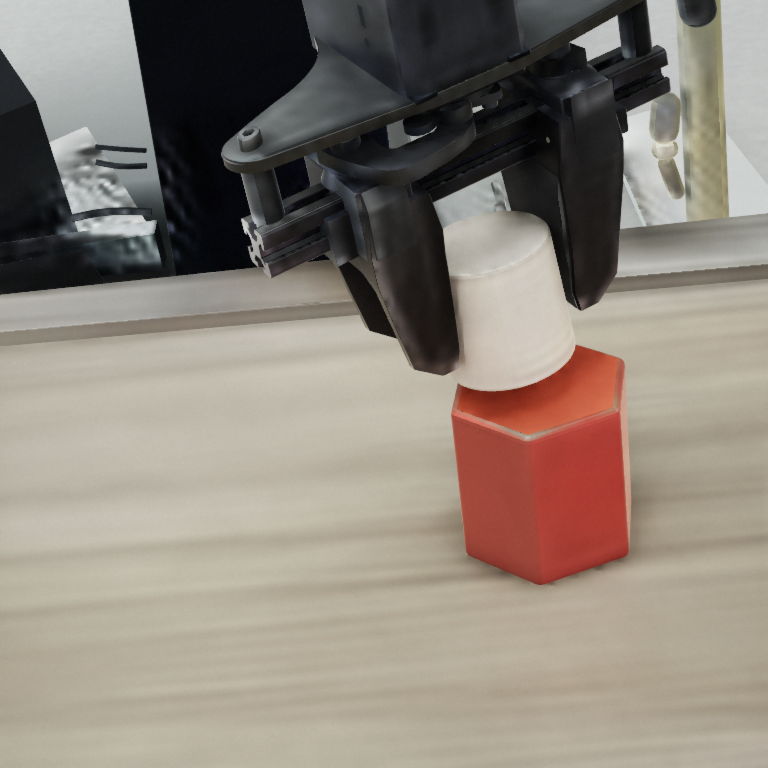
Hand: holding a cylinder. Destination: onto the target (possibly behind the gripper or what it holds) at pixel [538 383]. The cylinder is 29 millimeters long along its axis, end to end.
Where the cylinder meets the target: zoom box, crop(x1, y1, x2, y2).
crop(310, 170, 690, 550)
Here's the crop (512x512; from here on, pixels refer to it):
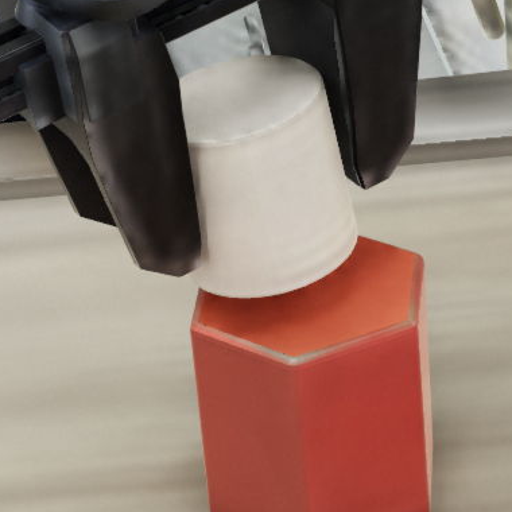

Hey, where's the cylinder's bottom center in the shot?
(272, 252)

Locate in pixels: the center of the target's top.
(308, 287)

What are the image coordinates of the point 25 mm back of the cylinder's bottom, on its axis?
(239, 120)

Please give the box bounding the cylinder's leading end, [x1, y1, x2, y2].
[187, 206, 358, 300]

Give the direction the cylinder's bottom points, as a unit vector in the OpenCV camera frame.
[0.24, 0.84, 0.49]

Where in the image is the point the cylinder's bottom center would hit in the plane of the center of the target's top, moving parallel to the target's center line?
(275, 280)

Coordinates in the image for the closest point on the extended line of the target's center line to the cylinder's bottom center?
(305, 259)

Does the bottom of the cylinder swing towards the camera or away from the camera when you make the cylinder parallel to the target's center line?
away

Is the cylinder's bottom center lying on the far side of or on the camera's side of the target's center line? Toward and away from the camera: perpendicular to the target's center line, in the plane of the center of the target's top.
far side

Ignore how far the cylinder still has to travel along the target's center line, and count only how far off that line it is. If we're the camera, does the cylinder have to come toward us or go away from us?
toward us

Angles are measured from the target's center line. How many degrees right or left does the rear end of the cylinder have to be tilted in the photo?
8° right.
